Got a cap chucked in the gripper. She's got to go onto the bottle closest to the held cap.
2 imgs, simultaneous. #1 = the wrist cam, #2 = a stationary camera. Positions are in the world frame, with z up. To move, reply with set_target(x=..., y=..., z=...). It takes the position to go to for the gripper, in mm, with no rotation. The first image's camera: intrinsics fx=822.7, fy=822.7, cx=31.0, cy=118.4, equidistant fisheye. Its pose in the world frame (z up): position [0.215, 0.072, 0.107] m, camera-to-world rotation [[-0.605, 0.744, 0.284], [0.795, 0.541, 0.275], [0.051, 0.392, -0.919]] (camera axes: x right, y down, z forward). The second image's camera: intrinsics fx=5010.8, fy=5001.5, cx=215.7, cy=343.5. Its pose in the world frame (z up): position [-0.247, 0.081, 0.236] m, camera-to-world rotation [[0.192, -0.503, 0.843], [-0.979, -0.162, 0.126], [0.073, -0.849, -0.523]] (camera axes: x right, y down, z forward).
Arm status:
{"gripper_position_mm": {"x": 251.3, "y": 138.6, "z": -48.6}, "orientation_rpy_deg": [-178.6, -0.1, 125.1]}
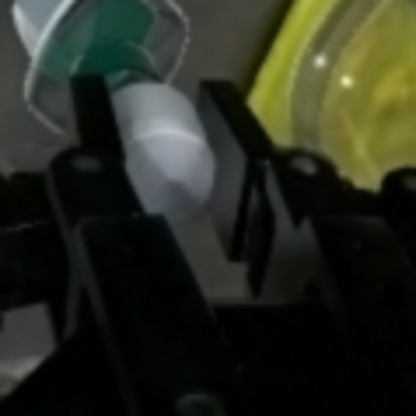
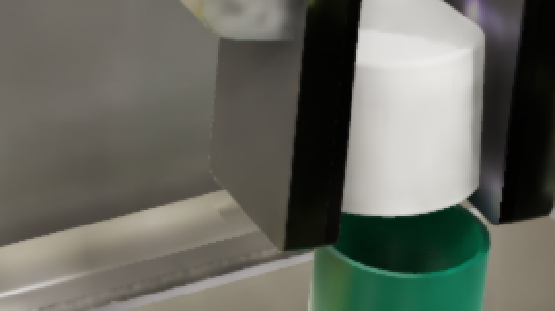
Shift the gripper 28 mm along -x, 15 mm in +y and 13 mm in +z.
set_target(x=223.3, y=153.6, z=-35.6)

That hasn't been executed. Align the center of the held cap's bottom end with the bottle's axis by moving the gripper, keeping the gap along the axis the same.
set_target(x=251.6, y=135.4, z=-48.6)
